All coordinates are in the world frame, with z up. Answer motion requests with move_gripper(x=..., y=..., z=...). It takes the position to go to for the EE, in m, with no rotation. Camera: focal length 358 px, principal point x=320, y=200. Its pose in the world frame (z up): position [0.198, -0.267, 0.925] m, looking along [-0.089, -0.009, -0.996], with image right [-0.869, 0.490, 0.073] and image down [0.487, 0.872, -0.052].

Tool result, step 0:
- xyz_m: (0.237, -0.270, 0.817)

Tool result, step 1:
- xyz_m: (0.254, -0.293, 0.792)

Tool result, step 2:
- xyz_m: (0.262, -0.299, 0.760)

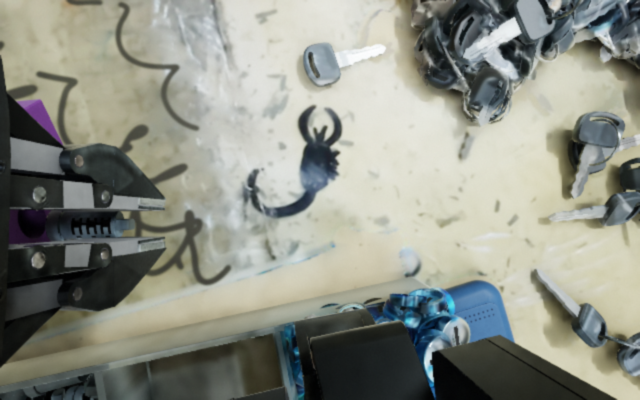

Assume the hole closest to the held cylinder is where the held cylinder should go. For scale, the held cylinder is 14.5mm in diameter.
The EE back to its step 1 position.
move_gripper(x=0.254, y=-0.293, z=0.792)

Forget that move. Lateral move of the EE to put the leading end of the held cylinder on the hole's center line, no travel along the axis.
move_gripper(x=0.260, y=-0.303, z=0.756)

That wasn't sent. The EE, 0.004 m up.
move_gripper(x=0.262, y=-0.299, z=0.764)
